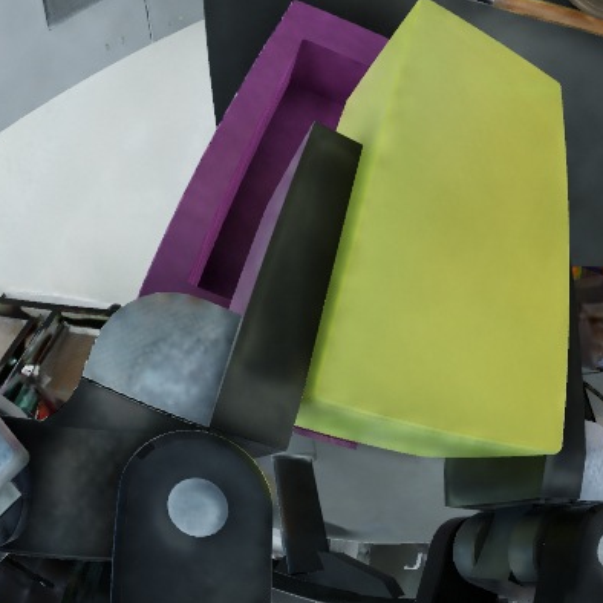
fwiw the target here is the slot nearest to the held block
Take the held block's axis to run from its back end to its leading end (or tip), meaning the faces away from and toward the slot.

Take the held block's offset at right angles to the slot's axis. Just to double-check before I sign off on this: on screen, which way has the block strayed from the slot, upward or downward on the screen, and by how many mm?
Downward, 20 mm
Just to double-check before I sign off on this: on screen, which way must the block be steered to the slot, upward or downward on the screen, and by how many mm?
Upward, 20 mm
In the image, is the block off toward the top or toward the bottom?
Bottom
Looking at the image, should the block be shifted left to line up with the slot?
Yes
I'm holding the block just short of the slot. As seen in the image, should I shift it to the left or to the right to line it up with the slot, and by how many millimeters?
To the left, 10 mm
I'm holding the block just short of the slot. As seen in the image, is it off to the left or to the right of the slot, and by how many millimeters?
To the right, 10 mm
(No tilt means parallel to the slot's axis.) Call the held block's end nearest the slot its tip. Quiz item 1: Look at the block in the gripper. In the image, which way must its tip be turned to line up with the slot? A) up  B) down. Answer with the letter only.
A
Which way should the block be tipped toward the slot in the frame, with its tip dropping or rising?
rising
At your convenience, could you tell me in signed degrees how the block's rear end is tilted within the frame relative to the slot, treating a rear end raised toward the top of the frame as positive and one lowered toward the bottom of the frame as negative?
+4°
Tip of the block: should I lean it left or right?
Right.
